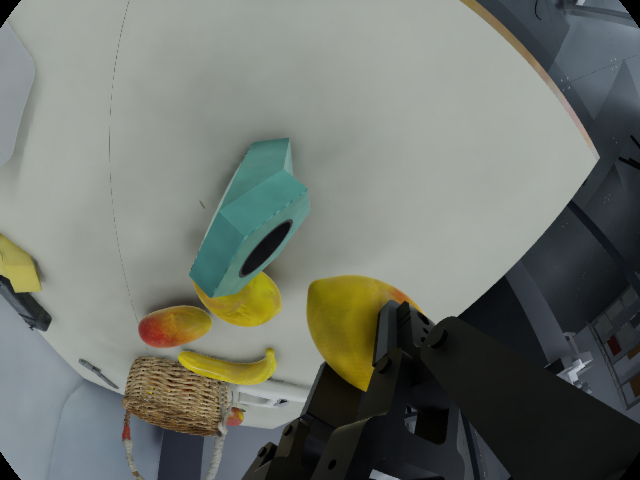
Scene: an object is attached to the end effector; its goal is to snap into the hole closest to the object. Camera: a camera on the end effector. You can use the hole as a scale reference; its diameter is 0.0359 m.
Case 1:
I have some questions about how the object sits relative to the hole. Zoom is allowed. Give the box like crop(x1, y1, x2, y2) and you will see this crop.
crop(150, 150, 360, 360)
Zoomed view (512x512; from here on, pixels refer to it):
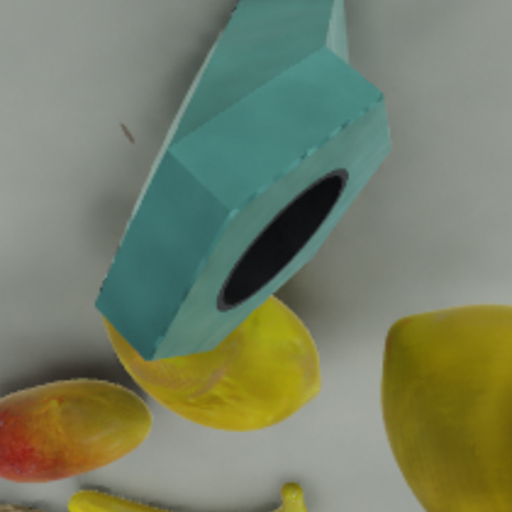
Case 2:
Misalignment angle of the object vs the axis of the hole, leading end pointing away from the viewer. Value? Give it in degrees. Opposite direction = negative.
9
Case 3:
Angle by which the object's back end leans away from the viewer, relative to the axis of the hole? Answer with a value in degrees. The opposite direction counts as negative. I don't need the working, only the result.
-9
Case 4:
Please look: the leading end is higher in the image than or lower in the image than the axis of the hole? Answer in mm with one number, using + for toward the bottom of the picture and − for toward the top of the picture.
-2
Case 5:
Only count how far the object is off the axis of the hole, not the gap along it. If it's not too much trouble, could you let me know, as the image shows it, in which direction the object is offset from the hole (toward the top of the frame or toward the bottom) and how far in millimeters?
Toward the top of the frame, 2 mm
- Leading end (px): (392, 324)
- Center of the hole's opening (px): (284, 241)
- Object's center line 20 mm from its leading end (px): (467, 389)
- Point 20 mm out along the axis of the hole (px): (354, 306)
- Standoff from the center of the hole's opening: 28 mm
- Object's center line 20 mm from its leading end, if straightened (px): (466, 389)
